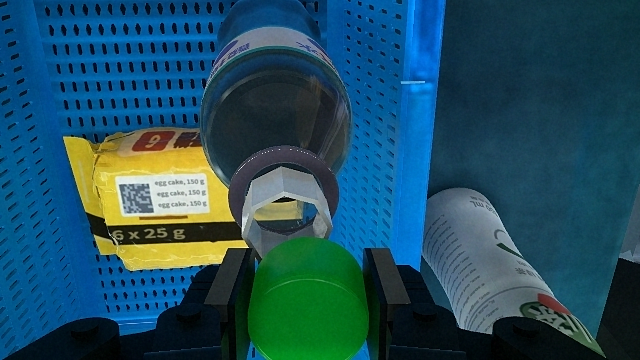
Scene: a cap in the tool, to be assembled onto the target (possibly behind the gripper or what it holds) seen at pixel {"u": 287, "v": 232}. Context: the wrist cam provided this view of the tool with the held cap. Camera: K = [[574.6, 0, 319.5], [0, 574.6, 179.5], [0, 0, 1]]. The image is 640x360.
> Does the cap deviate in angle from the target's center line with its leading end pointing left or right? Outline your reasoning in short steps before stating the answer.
Leading end at (309, 286)
10 mm back along its center line: (308, 306)
If it were straight, that would be at (312, 309)
The difference has a component of 3.3 px left
At about 3.82 px/mm, that's 3.3 / 3.82 = 0.9 mm
Its tail end leans asin(0.9 / 10) = 5° that way, so its leading end points right
Answer: right
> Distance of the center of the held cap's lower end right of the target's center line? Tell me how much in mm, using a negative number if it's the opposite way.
4.2
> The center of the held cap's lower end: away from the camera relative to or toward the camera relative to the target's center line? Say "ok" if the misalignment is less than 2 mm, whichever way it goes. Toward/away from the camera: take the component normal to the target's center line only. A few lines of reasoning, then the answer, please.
Leading end at (309, 286), target at (287, 232)
Gap along the axis ≈ 6.8 mm
Pushed straight on, it lands at (307, 271)
Its miss has a component of 41.8 px away from the camera
Scale that way ≈ 2.97 px/mm
Offset = 41.8 / 2.97 = 14.1 mm
Answer: away
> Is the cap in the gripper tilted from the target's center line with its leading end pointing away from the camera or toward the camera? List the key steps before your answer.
Leading end at (309, 286)
10 mm back along its center line: (308, 306)
If it were straight, that would be at (312, 309)
The difference has a component of 2.9 px toward the camera
At about 3.03 px/mm, that's 2.9 / 3.03 = 1.0 mm
Its tail end leans asin(1.0 / 10) = 6° that way, so its leading end points away from the camera
Answer: away
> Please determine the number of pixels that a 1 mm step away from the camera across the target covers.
3.1
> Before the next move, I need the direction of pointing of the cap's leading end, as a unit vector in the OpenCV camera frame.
[-0.01, -0.36, 0.93]
